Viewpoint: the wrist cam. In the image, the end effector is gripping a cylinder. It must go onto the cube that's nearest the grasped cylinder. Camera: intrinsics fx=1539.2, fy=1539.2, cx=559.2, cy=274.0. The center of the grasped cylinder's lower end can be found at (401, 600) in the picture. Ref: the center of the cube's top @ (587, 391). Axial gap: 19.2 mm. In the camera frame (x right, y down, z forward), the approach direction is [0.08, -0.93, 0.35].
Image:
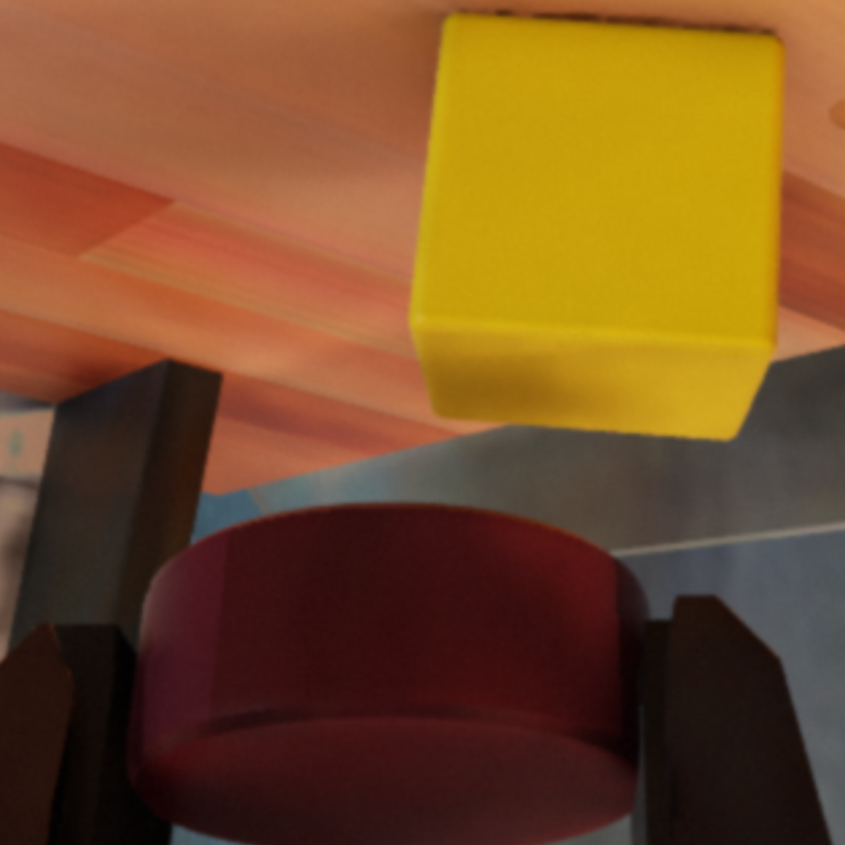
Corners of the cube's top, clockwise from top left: (408, 326), (777, 354), (735, 443), (432, 420)
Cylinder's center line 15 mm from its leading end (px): (394, 779)
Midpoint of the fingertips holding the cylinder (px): (399, 655)
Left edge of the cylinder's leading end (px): (151, 598)
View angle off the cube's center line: 74°
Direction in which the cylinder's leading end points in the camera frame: [-0.02, -0.83, 0.56]
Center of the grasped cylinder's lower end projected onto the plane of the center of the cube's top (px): (425, 384)

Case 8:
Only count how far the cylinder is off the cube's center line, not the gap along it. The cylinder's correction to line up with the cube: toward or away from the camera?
Toward

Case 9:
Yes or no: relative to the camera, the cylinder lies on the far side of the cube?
Yes

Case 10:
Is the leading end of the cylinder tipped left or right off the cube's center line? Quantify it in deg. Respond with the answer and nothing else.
Left, 5°

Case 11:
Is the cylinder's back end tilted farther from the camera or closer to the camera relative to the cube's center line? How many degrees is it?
Closer, 14°
